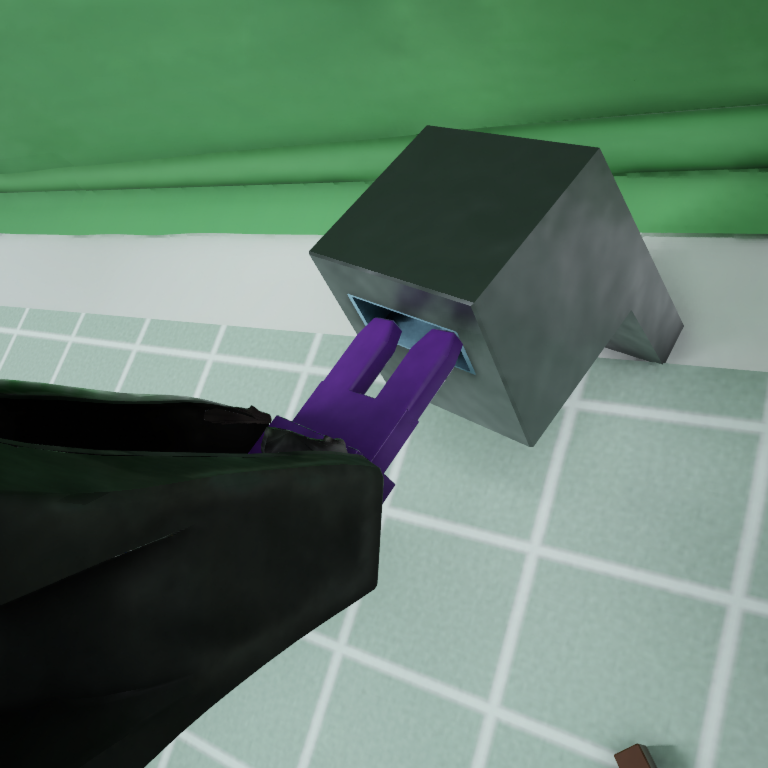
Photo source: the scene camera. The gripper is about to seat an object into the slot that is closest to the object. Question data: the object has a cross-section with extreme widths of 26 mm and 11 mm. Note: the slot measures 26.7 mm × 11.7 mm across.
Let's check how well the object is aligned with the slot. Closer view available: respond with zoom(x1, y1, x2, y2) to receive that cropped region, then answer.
zoom(260, 190, 570, 500)
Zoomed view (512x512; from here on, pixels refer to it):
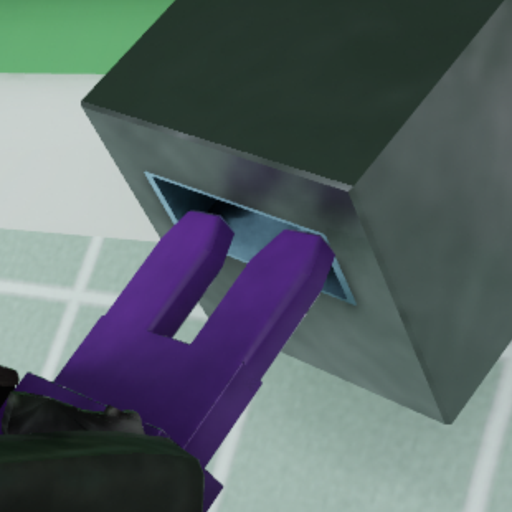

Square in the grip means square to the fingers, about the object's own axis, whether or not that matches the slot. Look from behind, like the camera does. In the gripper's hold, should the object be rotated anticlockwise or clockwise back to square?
It should be rotated clockwise by 2 degrees.

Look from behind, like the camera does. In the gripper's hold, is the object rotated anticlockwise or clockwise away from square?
It's rotated anticlockwise by 2 degrees.

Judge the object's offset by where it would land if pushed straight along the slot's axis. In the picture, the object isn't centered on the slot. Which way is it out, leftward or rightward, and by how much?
Rightward, 1 mm

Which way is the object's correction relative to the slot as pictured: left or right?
Left

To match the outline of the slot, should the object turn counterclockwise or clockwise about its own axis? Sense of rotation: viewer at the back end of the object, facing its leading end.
Clockwise

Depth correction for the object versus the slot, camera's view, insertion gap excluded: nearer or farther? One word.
farther

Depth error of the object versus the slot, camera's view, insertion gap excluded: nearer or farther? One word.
nearer

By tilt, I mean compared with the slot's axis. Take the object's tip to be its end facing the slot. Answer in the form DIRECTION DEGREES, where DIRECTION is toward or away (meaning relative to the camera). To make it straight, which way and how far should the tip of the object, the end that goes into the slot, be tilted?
away 4

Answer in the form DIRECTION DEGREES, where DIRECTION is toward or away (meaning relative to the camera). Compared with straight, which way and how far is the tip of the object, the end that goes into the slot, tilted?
toward 4

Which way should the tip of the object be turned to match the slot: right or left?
Right

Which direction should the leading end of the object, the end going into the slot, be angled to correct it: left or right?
right

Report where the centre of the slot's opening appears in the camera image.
(246, 236)

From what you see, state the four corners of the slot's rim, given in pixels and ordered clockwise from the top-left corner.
(151, 175), (317, 234), (348, 300), (187, 237)

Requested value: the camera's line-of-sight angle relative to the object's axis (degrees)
71

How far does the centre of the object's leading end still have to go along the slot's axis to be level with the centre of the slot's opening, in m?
0.002 m

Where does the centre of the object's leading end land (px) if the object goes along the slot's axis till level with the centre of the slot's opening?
(272, 214)

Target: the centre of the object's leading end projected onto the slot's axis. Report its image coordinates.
(235, 249)

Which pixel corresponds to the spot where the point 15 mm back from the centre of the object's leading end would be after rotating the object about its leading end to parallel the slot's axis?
(178, 327)
